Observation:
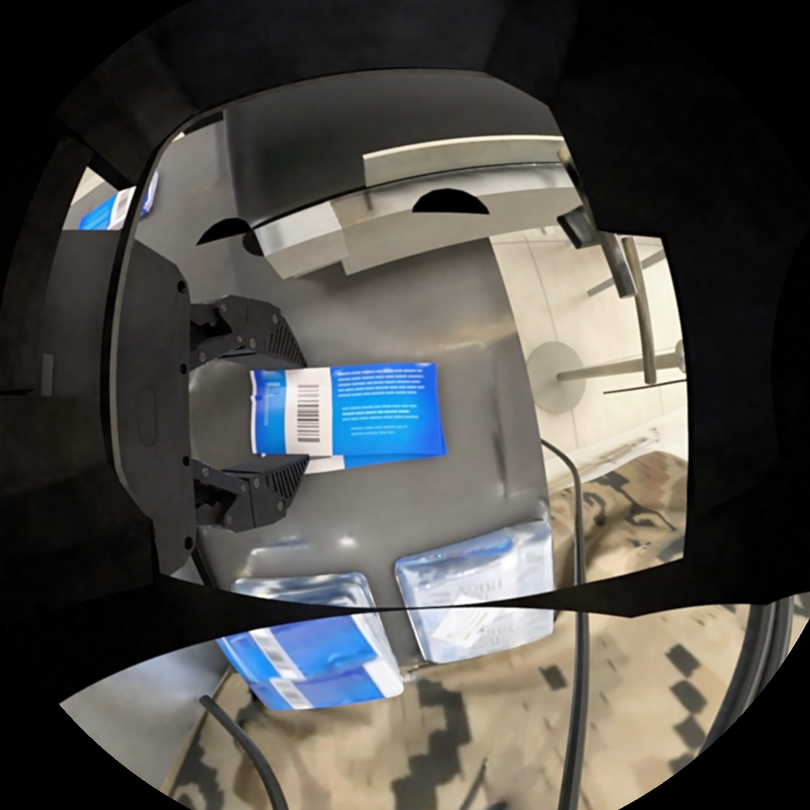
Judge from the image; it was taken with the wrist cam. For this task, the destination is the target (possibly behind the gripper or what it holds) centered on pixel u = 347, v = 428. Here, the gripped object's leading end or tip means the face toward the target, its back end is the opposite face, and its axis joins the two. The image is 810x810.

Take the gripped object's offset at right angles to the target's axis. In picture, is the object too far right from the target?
No
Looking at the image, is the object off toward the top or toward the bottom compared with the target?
It's off toward the top of the image.
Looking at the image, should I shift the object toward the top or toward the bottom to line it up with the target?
Shift it toward the bottom of the image.
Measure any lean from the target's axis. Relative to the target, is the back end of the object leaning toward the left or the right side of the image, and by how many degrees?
Toward the left side, 5 degrees
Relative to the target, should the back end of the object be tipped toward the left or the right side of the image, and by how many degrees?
Toward the right side, 5 degrees
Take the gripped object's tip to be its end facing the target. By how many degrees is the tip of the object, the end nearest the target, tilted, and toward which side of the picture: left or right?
5° to the right
